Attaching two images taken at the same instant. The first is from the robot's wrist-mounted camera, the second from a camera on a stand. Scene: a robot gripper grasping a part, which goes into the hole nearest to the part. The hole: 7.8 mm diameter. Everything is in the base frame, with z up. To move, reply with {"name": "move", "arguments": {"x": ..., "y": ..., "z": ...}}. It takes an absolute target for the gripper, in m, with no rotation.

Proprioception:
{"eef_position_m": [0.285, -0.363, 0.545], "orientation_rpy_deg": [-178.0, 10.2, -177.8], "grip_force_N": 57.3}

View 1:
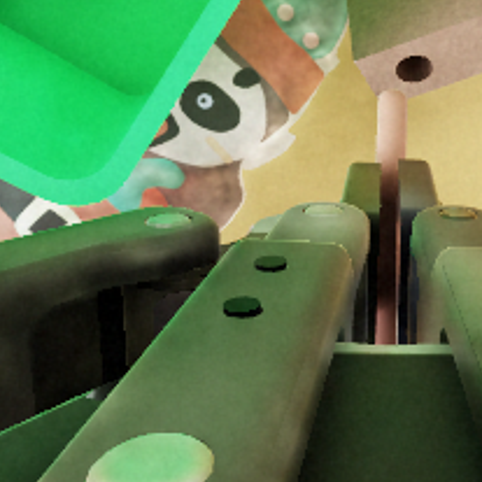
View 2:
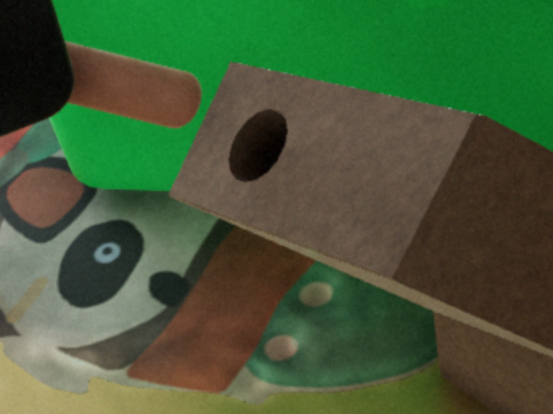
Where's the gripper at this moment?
[0.285, -0.363, 0.545]
